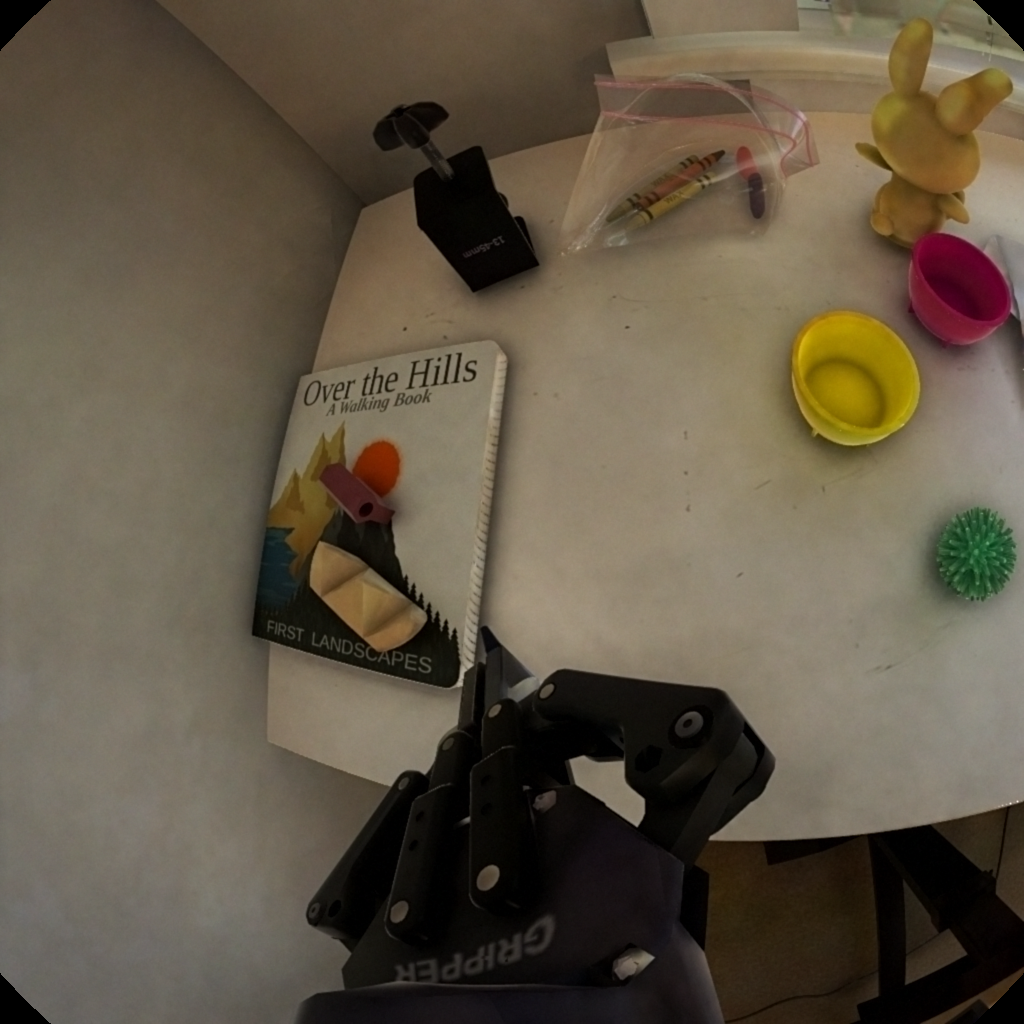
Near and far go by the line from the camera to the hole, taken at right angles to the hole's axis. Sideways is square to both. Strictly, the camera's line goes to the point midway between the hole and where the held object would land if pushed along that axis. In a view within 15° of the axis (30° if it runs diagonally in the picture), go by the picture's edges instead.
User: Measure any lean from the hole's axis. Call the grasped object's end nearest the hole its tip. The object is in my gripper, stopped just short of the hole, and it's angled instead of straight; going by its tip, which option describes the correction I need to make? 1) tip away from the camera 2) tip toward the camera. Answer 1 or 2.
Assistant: 2

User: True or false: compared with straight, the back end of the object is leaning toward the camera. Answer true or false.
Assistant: true

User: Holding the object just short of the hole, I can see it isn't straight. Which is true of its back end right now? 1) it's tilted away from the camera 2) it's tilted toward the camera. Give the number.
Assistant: 2

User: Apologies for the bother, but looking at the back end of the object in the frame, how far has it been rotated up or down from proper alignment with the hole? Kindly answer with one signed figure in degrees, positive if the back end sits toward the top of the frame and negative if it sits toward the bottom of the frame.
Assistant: -19.0°

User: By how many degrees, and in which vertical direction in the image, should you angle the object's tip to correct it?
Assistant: 19.0° down

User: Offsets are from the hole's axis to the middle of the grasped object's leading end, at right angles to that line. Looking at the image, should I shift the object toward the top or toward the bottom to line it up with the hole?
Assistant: Shift it toward the top of the image.

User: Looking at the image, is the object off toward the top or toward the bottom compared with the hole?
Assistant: It's off toward the bottom of the image.
